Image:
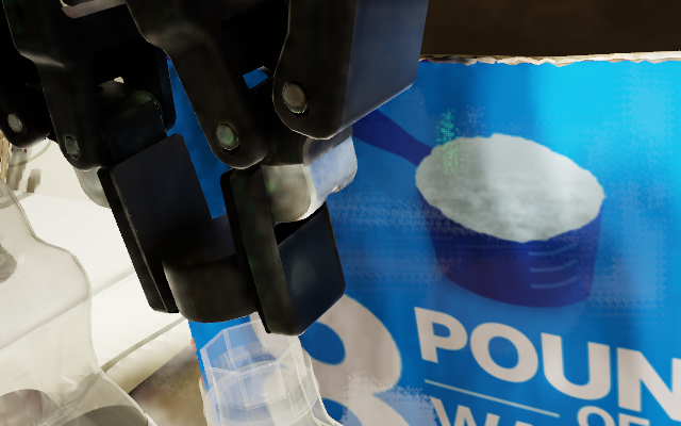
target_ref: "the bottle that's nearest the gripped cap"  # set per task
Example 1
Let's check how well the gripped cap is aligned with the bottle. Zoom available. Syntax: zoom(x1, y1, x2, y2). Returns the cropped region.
zoom(100, 146, 380, 426)
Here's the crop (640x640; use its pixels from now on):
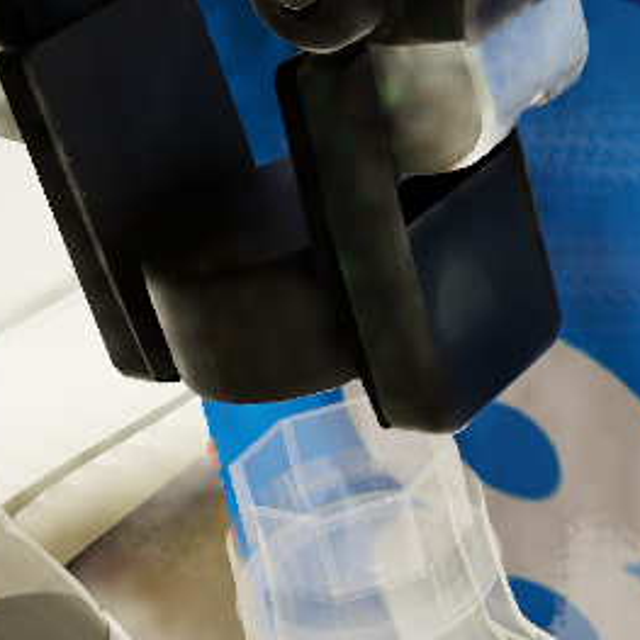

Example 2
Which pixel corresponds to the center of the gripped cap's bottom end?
(326, 321)

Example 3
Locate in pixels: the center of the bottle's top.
(341, 455)

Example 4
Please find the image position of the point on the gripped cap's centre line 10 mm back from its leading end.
(293, 233)

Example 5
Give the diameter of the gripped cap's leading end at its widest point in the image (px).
306

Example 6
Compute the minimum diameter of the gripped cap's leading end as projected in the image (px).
125

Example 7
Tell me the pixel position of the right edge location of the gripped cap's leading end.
(469, 270)

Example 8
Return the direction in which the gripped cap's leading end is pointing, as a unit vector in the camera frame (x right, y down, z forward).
[0.27, 0.89, 0.36]

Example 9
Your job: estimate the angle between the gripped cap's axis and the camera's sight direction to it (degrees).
65.8

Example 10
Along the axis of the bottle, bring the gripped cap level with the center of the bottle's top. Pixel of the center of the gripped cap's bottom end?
(359, 469)

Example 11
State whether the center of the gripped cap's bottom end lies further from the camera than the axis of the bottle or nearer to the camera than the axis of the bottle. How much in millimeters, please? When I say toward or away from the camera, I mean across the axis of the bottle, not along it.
4 mm nearer

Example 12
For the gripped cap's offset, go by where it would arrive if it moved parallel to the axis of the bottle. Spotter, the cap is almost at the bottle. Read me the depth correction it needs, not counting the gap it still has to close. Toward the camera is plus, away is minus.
-4 mm

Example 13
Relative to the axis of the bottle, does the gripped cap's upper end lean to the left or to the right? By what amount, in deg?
6.7° left

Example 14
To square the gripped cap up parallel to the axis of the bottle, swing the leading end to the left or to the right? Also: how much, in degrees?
6.7° left

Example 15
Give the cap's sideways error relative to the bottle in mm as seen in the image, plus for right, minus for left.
+2 mm

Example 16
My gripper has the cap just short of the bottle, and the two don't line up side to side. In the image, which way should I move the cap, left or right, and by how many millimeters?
Left, 2 mm

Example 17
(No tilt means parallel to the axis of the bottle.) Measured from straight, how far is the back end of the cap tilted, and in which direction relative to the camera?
2.3°, away from the camera

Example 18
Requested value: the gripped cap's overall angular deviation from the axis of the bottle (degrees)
7.1
